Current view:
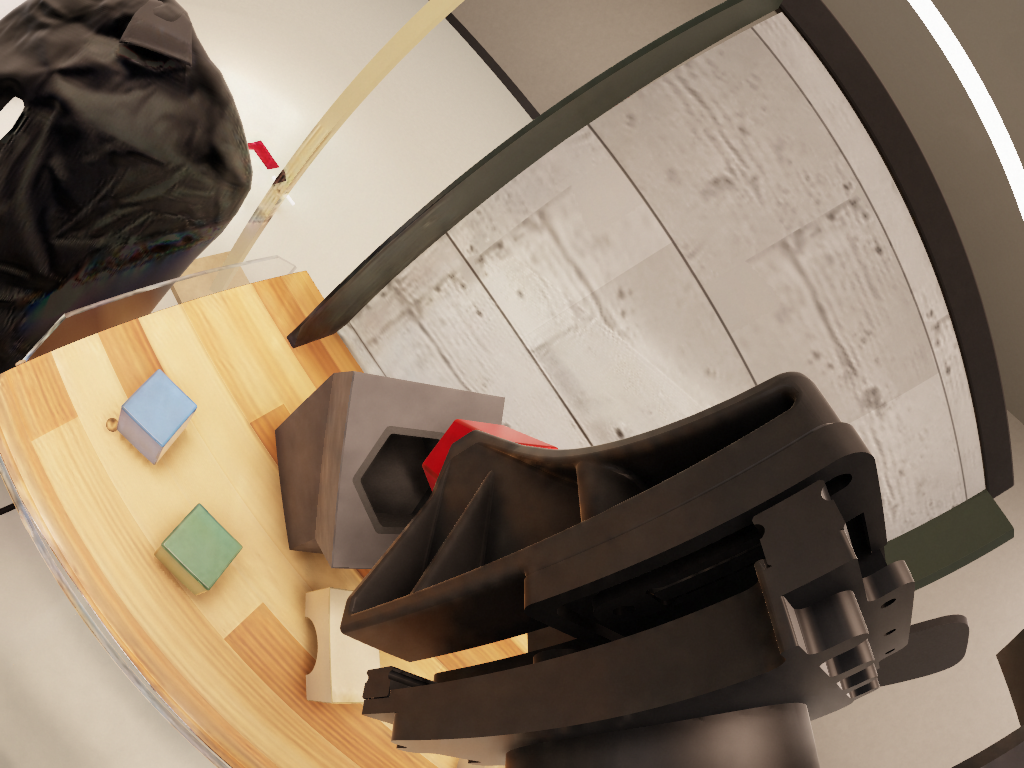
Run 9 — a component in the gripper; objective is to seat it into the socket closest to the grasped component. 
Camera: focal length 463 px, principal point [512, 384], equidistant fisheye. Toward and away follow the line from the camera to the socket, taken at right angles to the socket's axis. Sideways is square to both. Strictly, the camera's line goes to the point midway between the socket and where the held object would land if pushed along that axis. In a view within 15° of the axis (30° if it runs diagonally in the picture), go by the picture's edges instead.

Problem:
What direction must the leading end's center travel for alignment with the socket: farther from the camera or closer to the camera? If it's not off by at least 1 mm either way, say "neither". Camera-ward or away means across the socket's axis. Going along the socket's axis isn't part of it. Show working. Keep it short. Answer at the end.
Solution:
Leading end at [471, 467], socket at [410, 482]
Gap along the axis ≈ 25.1 mm
Pushed straight in, it lands at [445, 458]
Its miss has a component of 22.0 px farther from the camera
Scale that way ≈ 2.07 px/mm
Offset = 22.0 / 2.07 = 10.6 mm
Final answer: Closer
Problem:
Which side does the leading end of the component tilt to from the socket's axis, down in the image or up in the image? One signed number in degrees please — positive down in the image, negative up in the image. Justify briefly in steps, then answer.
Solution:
Leading end at [471, 467]
10 mm back along its center line: [482, 474]
If it were straight, that would be at [484, 471]
The difference has a component of 3.6 px down in the image
At about 2.63 px/mm, that's 3.6 / 2.63 = 1.4 mm
Its rear end leans asin(1.4 / 10) = 8° that way, so its leading end points up in the image
Final answer: -8
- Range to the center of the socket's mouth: 20.2 cm
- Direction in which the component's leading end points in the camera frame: [-0.47, -0.11, 0.87]
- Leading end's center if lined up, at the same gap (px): [434, 494]
